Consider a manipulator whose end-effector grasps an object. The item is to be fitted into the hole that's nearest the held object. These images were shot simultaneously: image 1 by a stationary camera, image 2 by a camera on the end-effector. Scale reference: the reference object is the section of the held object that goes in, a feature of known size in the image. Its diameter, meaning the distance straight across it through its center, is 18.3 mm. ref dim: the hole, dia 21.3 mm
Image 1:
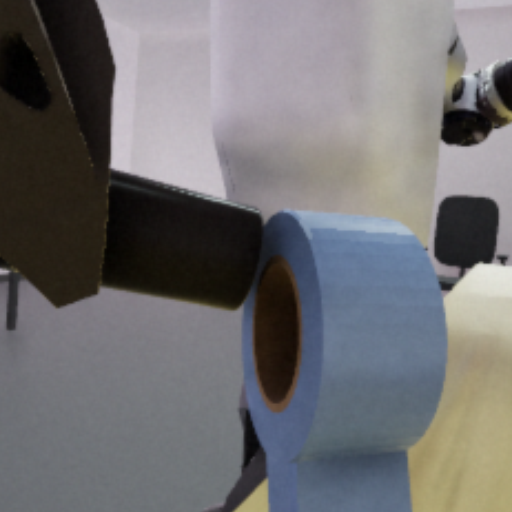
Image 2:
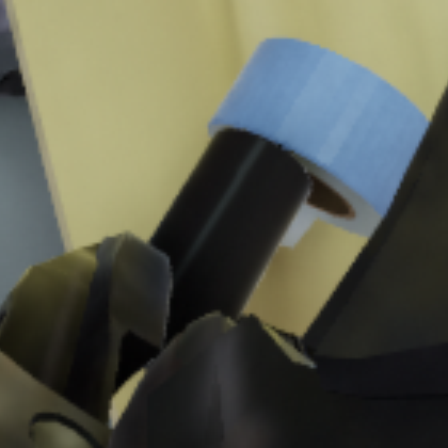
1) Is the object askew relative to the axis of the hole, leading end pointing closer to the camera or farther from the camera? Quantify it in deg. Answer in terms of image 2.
Farther, 9.7°

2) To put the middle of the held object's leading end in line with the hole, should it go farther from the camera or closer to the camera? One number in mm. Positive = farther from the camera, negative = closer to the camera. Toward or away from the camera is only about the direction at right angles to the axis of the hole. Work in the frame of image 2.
12.6

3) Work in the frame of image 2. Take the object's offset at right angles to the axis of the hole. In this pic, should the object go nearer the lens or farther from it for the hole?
Farther

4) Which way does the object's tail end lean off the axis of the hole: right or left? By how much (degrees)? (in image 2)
Right, 1.0°

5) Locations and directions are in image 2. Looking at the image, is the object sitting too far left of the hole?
Yes

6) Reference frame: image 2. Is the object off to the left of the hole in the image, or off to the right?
It's off to the left.
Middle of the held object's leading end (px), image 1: [246, 259]
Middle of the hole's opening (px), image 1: [273, 331]
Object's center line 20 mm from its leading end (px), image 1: [126, 232]
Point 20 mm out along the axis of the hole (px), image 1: [139, 333]
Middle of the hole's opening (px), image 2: [297, 183]
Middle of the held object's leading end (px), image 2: [263, 160]
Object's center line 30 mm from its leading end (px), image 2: [171, 317]
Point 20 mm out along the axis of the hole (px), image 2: [240, 278]
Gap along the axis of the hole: 2.5 mm
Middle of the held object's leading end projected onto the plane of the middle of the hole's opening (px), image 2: [271, 147]
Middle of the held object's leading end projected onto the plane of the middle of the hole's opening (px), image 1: [260, 259]

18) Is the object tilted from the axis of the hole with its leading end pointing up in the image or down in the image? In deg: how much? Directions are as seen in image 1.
Down, 9.8°

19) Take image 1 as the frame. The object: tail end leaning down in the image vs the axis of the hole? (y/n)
No
